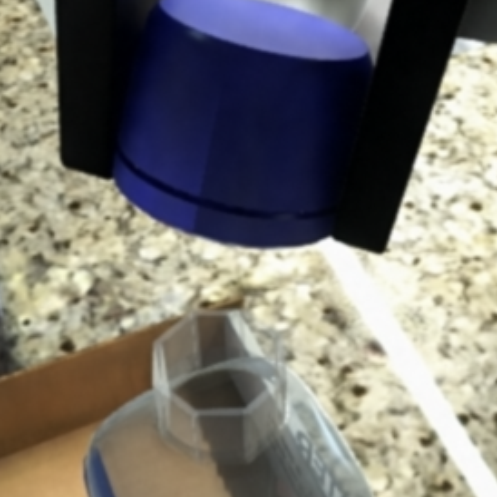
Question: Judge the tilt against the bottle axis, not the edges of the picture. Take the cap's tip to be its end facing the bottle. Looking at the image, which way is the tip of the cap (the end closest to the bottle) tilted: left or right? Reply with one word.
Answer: left
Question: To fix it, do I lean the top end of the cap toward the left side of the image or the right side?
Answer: Left side
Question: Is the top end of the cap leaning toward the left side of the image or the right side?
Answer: Right side
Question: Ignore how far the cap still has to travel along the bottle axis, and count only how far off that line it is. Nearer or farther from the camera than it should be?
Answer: nearer
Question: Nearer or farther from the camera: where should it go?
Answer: farther
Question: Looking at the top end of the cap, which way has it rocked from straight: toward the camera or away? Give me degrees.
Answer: Away from the camera, 18°
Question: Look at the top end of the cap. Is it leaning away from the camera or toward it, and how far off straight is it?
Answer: Away from the camera, 18 degrees
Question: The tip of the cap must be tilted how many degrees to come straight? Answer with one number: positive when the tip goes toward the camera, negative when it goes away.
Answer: -18°
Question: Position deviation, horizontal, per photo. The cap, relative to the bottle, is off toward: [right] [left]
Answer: Right
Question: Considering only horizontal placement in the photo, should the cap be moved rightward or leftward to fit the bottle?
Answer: It should be moved leftward.
